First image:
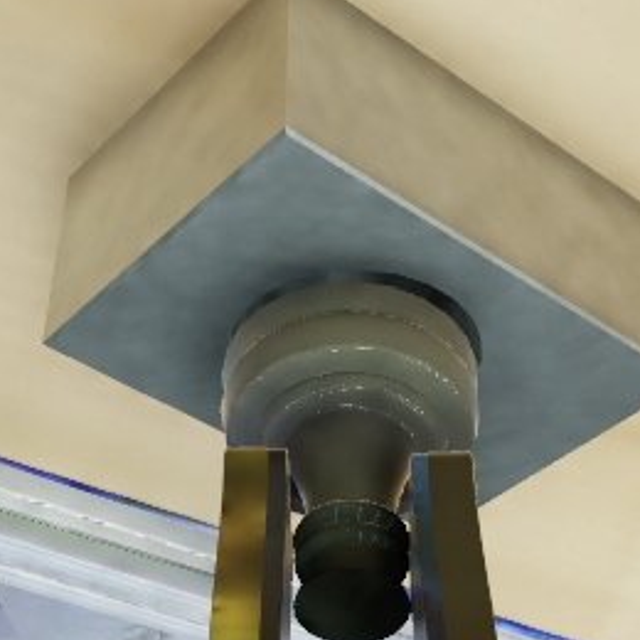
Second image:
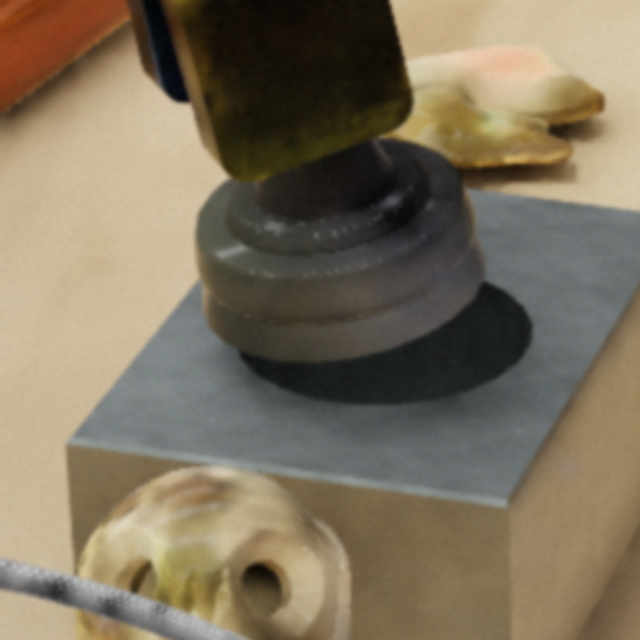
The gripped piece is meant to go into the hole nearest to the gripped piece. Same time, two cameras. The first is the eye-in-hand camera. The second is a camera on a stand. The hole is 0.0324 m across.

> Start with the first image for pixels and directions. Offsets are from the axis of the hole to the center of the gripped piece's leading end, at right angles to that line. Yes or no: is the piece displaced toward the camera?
Yes
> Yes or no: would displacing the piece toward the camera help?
No
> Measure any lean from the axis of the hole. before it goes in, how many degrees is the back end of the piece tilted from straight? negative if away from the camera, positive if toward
+9°
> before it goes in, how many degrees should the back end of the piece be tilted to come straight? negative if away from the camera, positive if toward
-9°
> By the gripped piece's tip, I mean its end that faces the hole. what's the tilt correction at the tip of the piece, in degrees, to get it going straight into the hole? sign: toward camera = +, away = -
+9°
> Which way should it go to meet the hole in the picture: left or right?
Right
